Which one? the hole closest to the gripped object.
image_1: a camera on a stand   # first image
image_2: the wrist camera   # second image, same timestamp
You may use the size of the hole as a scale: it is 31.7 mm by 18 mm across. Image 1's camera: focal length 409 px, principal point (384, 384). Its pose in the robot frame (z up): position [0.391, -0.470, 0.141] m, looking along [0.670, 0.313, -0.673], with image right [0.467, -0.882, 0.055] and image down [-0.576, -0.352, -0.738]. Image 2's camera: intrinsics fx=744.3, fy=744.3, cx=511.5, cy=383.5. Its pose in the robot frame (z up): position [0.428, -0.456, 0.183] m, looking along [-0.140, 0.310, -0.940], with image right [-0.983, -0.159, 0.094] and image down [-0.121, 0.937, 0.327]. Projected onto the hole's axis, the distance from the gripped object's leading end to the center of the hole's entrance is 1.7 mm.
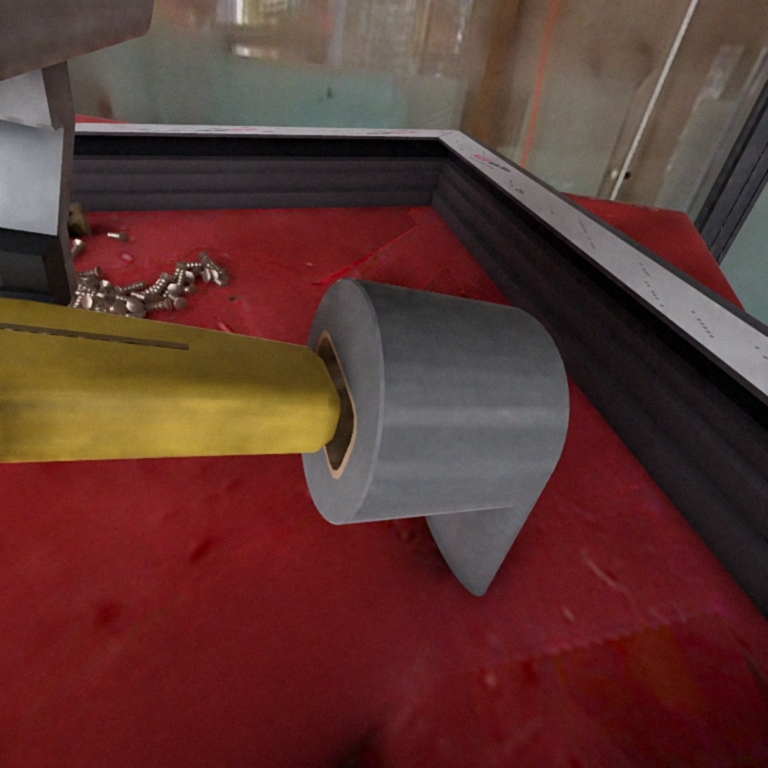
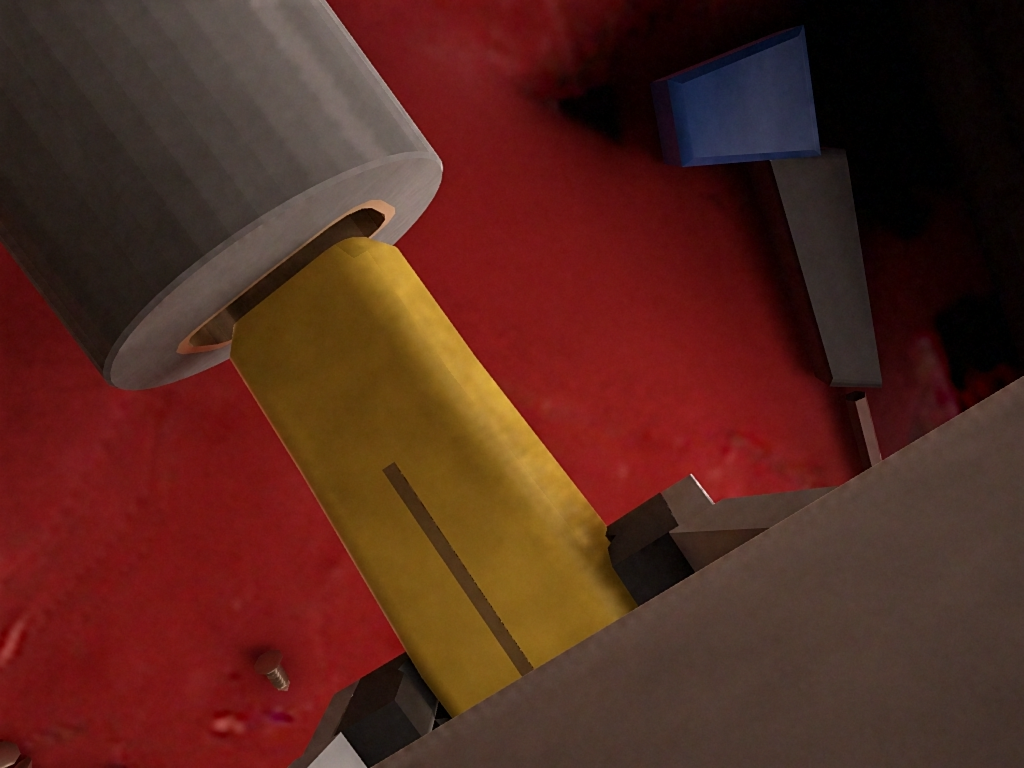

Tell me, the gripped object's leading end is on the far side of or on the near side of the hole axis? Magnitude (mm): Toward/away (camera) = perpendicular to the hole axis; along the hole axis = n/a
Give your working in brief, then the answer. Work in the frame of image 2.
Image 2: leading end at (300, 282), hole at (290, 279)
Image 1: leading end at (325, 396), hole at (329, 399)
Let g be the gap along the axis, d the offset away from image 2's camera, and s the offset to the right in image 2
s ≈ 0.9 mm
In image 2 it looks 1.1 mm out along the axis: 0.97 g + 0.24 d = 1.1
In image 1 it looks -0.5 mm across the axis (down is positive): 0.53 d + 0.85 s = -0.5
Solving: g = 1.7 mm, d = -2.4 mm
Answer: 2.4 mm to the near side
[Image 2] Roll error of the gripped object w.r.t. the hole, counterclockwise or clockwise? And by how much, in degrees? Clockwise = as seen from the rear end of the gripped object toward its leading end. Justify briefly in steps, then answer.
Across its leading end, its midline runs from (240, 329) to (364, 232)
Matched to the hole, that would run from (231, 330) to (371, 232)
So it's rolled about 11° counterclockwise
Answer: 11 deg counterclockwise
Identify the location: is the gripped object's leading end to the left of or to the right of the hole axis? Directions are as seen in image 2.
right
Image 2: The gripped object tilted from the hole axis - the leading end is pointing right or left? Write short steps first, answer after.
Leading end at (300, 282)
50 mm back along its center line: (500, 579)
If it were straight, that would be at (513, 570)
The difference has a component of 15.6 px left
At about 7.18 px/mm, that's 15.6 / 7.18 = 2.2 mm
Its rear end leans asin(2.2 / 50) = 3° that way, so its leading end points right
Answer: right
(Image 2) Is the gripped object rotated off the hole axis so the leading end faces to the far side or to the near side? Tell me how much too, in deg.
1 deg to the near side
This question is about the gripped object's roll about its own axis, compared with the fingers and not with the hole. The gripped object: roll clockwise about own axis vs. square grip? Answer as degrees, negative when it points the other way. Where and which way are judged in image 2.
-12
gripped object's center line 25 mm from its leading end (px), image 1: (200, 387)
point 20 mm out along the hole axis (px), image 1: (235, 395)
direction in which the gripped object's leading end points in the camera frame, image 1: [0.91, 0.08, 0.40]
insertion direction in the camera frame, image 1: [0.90, 0.05, 0.44]
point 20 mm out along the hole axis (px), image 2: (374, 394)
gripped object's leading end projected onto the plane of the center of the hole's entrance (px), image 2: (293, 272)
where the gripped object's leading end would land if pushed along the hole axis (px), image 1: (333, 397)
